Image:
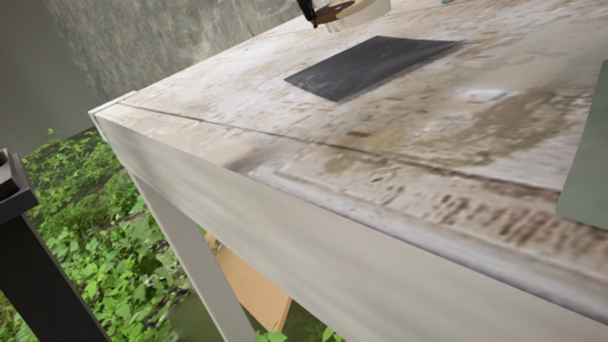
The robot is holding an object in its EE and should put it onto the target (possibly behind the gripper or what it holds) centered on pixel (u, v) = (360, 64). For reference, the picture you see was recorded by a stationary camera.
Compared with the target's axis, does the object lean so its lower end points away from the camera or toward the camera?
away
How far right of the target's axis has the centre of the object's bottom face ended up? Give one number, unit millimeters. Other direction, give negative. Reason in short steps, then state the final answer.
Lower end at [343, 10], target at [360, 64]
Gap along the axis ≈ 33.9 mm
Pushed straight on, it lands at [361, 64]
Its miss has a component of 0.1 px right
Scale that way ≈ 1.64 px/mm
Offset = 0.1 / 1.64 = 0.1 mm
Answer: +0.1
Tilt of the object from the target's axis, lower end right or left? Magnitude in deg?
0°
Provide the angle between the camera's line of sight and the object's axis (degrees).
80°
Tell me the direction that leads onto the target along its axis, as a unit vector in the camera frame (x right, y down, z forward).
[0.35, 0.86, 0.37]
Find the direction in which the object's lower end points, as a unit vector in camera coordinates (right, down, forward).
[0.35, 0.83, 0.44]
